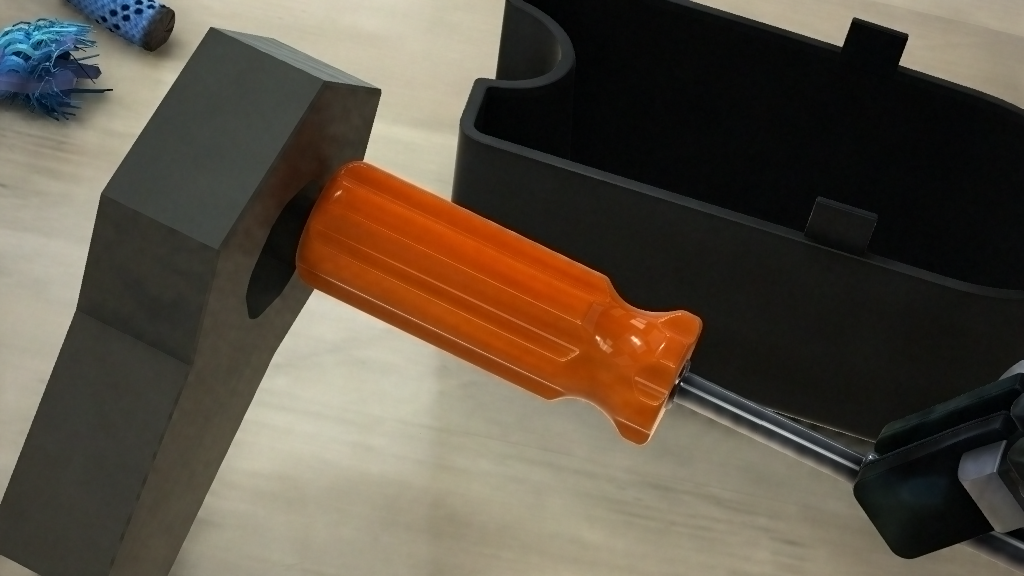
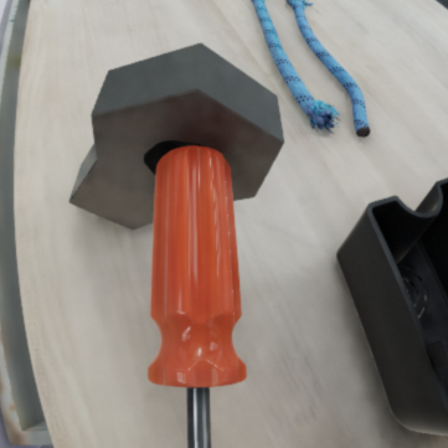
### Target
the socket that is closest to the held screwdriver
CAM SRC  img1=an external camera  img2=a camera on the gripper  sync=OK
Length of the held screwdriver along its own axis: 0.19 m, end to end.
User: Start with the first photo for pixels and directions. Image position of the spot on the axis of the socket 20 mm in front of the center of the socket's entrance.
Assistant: (364, 288)
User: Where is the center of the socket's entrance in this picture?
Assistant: (283, 249)
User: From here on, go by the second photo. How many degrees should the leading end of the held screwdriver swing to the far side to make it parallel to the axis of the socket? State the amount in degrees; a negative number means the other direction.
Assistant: 4
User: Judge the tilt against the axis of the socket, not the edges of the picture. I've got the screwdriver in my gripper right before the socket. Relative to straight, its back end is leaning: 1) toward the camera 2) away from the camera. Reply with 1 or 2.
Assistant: 2
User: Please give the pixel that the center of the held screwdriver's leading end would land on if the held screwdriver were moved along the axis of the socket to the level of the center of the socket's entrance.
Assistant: (193, 152)
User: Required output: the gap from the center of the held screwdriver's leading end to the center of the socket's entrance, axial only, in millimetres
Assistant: 4.1
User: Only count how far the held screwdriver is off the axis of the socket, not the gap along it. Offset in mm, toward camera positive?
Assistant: 9.4 mm
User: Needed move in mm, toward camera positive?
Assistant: -9.4 mm
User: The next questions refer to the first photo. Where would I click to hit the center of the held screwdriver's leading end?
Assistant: (317, 214)
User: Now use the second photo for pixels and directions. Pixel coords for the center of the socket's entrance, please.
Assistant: (182, 164)
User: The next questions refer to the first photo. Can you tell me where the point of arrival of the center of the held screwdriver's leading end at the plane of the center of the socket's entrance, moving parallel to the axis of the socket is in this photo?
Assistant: (300, 206)
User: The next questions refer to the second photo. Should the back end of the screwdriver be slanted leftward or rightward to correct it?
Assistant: It should be slanted leftward.
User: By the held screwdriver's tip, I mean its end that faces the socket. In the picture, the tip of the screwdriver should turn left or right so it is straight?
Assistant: right
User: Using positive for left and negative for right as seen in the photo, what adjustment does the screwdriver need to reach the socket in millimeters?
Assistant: +4.5 mm
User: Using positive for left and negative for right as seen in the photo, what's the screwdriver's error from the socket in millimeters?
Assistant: -4.5 mm
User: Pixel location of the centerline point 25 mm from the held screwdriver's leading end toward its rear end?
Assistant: (194, 217)
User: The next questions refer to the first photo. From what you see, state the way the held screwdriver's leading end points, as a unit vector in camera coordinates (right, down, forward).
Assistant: [-0.90, -0.43, 0.09]
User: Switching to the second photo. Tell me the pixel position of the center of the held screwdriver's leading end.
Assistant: (193, 160)
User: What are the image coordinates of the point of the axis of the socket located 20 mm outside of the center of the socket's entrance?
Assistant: (177, 204)
